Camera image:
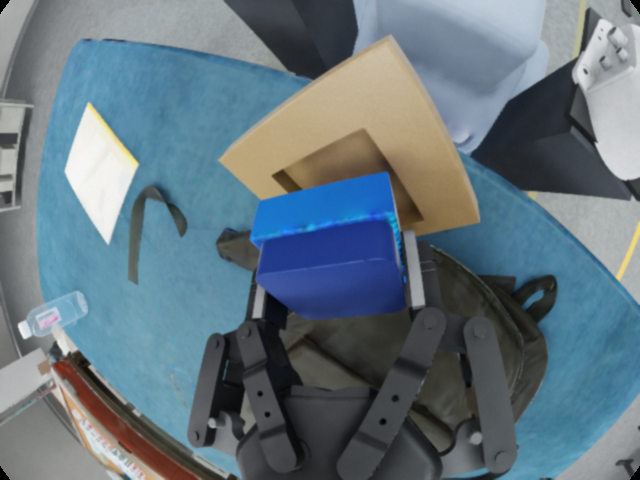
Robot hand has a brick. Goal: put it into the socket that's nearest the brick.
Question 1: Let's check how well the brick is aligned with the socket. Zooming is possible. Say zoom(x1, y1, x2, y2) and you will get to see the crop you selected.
zoom(210, 70, 460, 320)
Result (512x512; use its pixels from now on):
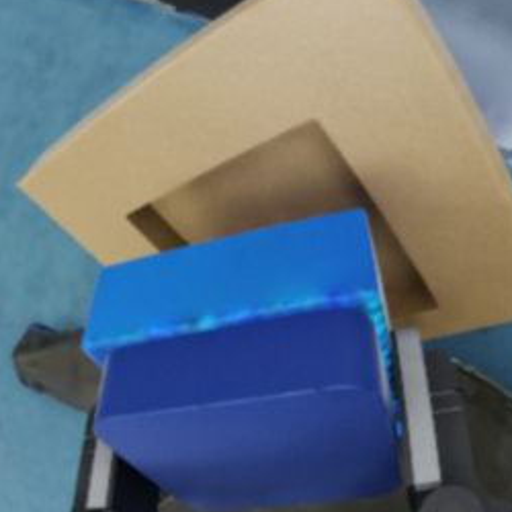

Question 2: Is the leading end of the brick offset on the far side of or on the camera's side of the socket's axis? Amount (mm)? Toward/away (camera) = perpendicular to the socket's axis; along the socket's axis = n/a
0 mm

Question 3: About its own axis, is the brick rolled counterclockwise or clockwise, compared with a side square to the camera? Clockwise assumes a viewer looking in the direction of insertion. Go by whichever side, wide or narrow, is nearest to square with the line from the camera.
Counterclockwise

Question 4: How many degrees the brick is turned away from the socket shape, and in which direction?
19° clockwise

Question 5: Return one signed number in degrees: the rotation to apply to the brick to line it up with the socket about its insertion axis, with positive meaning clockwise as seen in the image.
-19

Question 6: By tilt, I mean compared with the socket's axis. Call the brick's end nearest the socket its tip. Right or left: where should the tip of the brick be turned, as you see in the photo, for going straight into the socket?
right

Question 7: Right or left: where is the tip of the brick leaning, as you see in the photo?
left

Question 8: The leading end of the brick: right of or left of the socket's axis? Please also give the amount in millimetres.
Right, 1 mm

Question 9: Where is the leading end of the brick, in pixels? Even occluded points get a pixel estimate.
[264, 319]

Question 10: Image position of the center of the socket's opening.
[281, 258]

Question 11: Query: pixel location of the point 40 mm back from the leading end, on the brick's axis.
[262, 462]

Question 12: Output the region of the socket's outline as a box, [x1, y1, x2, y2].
[124, 116, 440, 350]

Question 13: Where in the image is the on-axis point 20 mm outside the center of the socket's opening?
[264, 311]

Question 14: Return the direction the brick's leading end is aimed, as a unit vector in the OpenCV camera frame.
[0.05, -0.83, 0.56]

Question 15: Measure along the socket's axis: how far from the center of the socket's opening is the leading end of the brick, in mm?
22 mm

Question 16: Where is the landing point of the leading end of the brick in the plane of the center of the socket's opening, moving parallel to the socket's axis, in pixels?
[283, 259]

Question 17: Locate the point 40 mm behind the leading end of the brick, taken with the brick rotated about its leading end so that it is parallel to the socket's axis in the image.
[219, 455]
